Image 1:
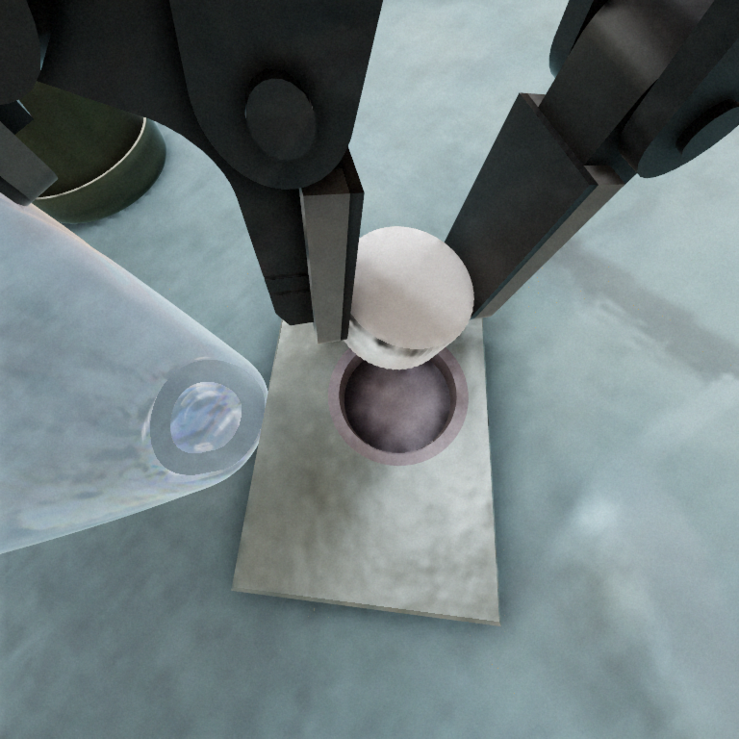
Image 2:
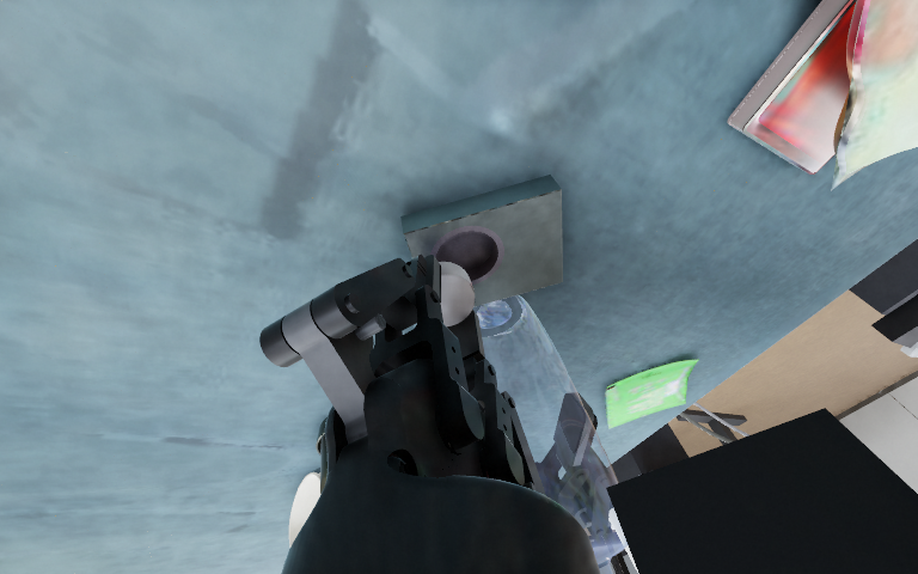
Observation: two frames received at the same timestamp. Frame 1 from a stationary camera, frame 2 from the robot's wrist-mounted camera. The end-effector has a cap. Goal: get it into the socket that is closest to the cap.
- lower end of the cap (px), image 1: [392, 315]
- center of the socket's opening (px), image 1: [396, 392]
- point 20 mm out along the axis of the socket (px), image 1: [397, 373]
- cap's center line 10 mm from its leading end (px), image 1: [402, 297]
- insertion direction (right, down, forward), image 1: [0.08, 0.30, 0.95]
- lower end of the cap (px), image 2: [441, 287]
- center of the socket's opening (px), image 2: [467, 258]
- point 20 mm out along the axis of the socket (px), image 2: [474, 281]
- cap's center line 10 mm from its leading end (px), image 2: [443, 296]
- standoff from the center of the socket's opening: 15.3 mm
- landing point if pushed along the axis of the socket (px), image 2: [437, 269]
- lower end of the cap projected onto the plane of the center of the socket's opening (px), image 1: [392, 338]
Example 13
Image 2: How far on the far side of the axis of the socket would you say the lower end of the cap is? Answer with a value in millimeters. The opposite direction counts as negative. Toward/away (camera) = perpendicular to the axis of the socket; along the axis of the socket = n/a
2.2
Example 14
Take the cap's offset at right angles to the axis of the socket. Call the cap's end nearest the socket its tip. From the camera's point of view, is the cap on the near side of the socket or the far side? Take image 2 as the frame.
The far side.
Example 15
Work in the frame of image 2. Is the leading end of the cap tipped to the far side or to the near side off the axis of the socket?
far side
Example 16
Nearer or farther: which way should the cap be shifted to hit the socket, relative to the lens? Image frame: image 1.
Nearer
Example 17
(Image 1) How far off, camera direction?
18.1 mm too far from the camera.
